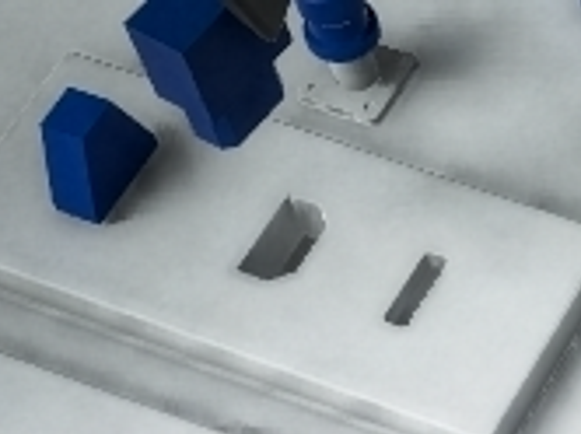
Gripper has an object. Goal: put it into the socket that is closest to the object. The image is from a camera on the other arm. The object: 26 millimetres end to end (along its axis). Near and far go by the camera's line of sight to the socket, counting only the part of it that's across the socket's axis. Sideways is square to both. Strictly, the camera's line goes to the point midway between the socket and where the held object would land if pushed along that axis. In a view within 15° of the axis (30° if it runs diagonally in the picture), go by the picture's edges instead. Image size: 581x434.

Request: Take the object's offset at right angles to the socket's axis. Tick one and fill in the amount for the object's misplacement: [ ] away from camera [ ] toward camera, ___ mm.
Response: Away from camera, 1.8 mm
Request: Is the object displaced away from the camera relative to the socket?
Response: Yes
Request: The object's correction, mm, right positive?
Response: -1.6 mm
